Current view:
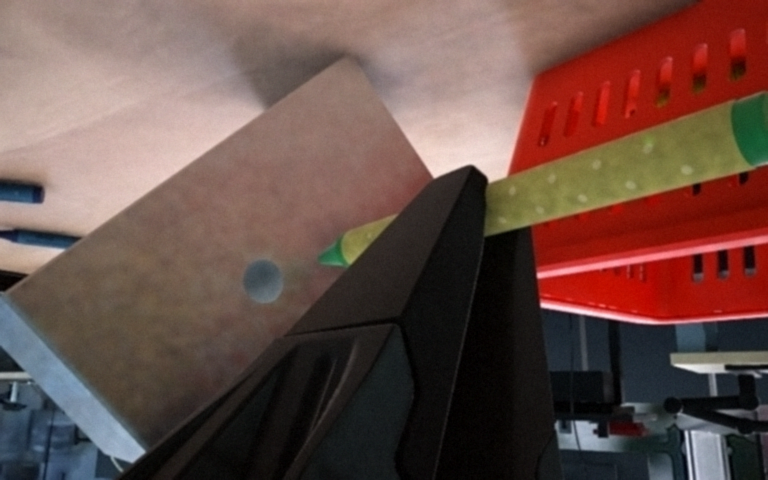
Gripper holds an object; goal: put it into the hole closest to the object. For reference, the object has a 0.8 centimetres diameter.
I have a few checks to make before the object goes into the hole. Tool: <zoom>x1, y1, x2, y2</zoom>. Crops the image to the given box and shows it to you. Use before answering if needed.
<zoom>160, 140, 390, 370</zoom>
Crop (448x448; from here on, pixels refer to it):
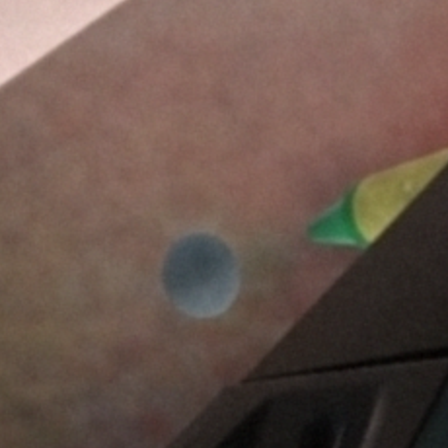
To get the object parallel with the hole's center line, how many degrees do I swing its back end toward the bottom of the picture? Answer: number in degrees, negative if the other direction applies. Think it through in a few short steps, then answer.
Leading end at (313, 232)
10 mm back along its center line: (363, 217)
If it were straight, that would be at (362, 216)
The difference has a component of 0.8 px toward the bottom of the picture
At about 9.39 px/mm, that's 0.8 / 9.39 = 0.1 mm
Its back end leans asin(0.1 / 10) = 1° that way, so its leading end points toward the top of the picture
=> -1
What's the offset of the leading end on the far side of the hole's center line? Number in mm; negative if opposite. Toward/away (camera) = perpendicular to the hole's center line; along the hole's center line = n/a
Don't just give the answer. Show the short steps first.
Leading end at (313, 232), hole at (201, 275)
Gap along the axis ≈ 3.6 mm
Pushed straight in, it lands at (297, 237)
Its miss has a component of 102.5 px to the far side
Scale that way ≈ 7.87 px/mm
Offset = 102.5 / 7.87 = 13.0 mm
=> +13.0
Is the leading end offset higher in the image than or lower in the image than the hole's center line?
Higher
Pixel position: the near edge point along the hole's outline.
(163, 286)
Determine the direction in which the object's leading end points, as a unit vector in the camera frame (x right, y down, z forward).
[-0.61, 0.18, 0.77]
